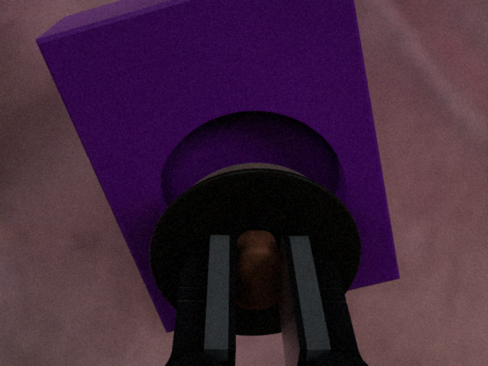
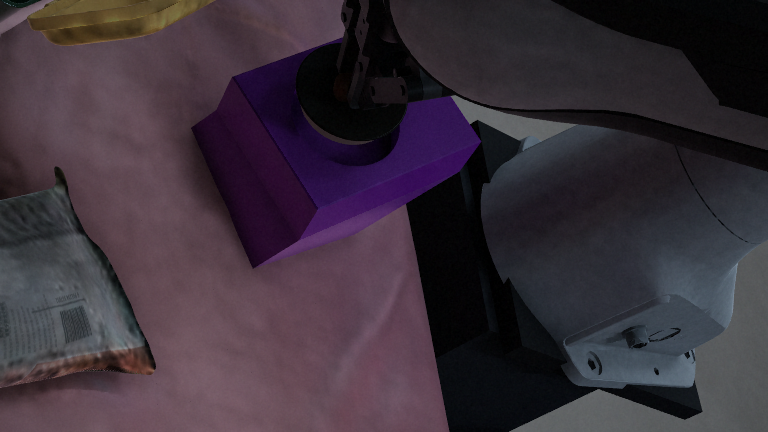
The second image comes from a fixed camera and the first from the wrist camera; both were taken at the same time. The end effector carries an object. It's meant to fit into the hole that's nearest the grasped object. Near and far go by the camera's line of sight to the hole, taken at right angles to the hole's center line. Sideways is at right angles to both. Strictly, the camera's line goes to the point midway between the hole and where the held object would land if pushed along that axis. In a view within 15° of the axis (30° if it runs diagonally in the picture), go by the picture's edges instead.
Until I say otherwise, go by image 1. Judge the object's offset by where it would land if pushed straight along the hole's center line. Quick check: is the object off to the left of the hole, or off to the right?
It's off to the left.

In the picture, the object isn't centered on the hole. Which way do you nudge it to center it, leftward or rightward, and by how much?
Rightward, 0.6 mm

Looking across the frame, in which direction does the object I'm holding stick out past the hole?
To the left.

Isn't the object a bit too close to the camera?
No

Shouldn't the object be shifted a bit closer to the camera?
Yes

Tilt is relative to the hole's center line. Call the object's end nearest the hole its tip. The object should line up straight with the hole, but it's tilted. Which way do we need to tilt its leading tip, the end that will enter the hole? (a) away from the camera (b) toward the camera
a

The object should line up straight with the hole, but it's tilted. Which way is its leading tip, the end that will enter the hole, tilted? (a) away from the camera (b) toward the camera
b
